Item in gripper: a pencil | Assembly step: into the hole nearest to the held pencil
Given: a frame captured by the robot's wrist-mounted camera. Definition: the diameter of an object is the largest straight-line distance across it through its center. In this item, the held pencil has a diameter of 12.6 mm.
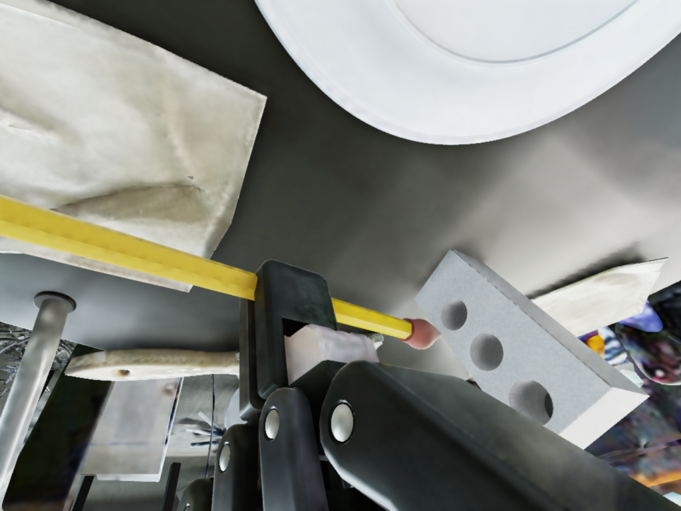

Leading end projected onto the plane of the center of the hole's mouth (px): [482, 350]
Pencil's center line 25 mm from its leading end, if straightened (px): [392, 327]
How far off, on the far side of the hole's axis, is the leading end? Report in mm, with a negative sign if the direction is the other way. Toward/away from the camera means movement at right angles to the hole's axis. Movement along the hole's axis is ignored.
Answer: 2
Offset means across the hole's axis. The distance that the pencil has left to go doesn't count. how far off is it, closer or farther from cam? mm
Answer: farther, 2 mm
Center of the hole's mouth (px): [485, 351]
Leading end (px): [435, 338]
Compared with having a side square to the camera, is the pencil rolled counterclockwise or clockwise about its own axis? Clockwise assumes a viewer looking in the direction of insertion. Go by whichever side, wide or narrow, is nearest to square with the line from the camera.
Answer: Clockwise
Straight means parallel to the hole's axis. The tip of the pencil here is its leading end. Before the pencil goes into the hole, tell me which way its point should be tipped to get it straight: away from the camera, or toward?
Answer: Toward
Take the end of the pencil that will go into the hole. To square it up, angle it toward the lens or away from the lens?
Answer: Toward the lens
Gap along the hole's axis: 33 mm
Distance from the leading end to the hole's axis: 2 mm
